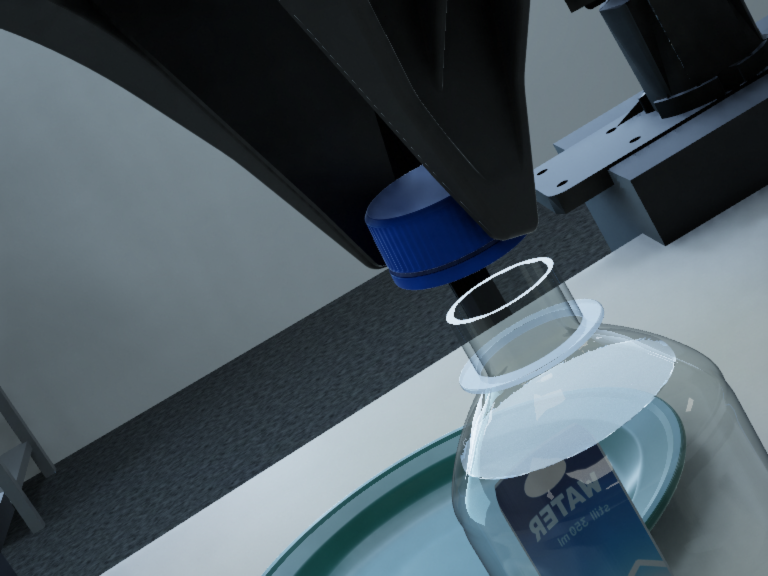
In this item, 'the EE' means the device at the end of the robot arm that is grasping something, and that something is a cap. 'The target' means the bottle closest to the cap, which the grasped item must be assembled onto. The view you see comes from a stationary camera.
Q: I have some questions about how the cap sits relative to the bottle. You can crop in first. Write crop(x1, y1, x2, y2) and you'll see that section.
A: crop(390, 110, 620, 340)
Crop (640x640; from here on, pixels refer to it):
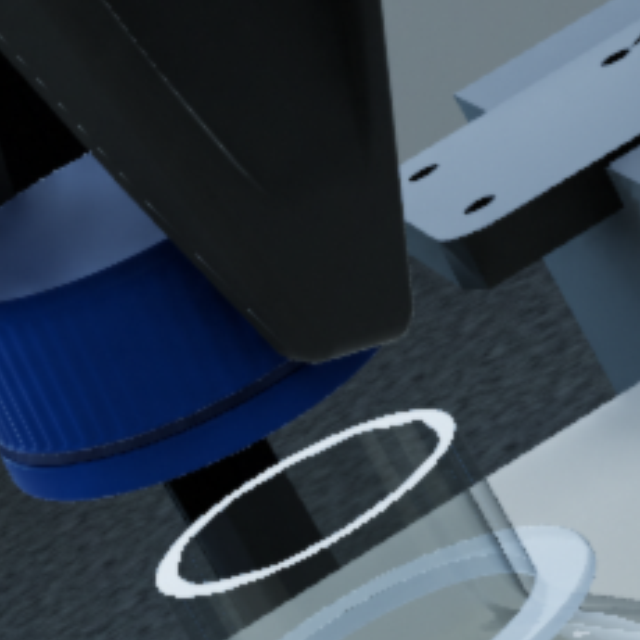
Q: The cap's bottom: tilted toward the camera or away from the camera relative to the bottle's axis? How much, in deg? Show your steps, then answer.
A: If it were straight, the cap would be seen about 76° from end-on
It's seen about 71° from end-on
Its top leans 76 - 71 = 5° toward the camera, so its bottom points away from the camera
So: away, 5°
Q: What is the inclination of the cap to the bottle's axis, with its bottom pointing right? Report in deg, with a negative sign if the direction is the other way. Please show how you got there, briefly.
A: Bottom at (206, 386)
10 mm back along its center line: (146, 264)
If it were straight, that would be at (137, 266)
The difference has a component of 8.5 px right
At about 14.39 px/mm, that's 8.5 / 14.39 = 0.6 mm
Its top leans asin(0.6 / 10) = 3° that way, so its bottom points left
So: -3
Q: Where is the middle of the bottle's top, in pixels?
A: (304, 501)
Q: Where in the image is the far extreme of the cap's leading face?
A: (174, 327)
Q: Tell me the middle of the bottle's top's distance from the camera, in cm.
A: 30.7 cm
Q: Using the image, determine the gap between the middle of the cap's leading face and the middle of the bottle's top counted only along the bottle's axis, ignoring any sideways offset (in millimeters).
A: 10.2 mm
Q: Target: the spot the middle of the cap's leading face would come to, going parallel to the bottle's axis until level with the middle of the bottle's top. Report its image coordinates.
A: (276, 507)
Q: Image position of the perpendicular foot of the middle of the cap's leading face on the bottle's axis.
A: (234, 379)
